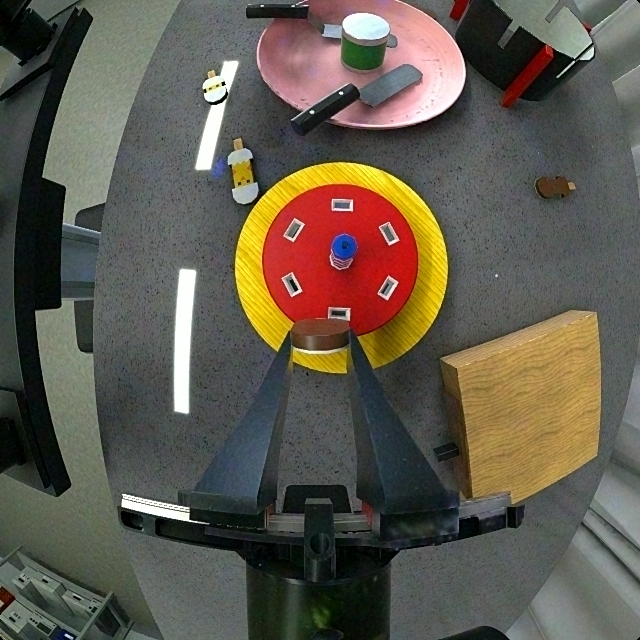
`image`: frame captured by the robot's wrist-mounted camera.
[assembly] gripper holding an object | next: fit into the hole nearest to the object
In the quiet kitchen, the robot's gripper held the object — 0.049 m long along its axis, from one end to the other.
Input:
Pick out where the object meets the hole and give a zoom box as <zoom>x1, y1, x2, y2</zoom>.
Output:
<zoom>270, 280, 370, 380</zoom>
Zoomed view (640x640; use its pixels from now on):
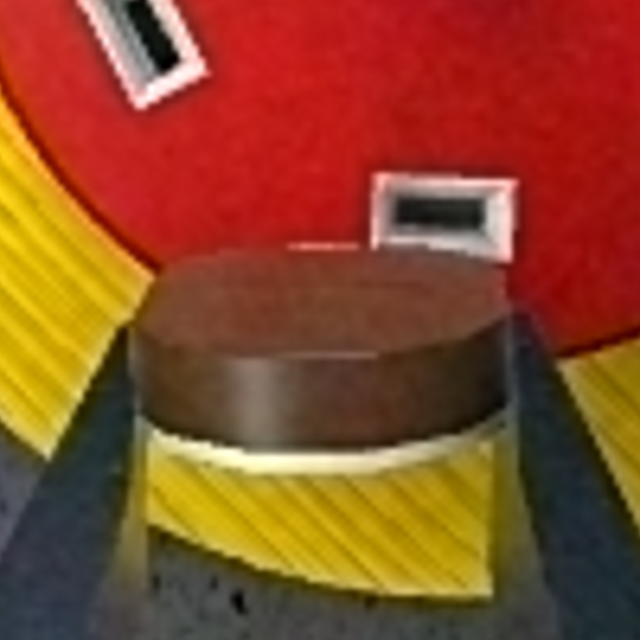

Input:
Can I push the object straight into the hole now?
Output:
No. Tilt the object's rear end 8° toward the top of the picture, pivoting on its leading end. Roll it 3° clockwise, as seen from its rear end. Move the object 10.0 mm to the right and 1.6 mm toward the top of the picture. Then guide it straight in.
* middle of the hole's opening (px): (443, 217)
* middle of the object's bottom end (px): (339, 252)
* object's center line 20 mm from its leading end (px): (330, 306)
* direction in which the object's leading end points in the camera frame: [0.04, -0.21, 0.98]
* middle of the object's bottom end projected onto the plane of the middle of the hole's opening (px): (344, 233)
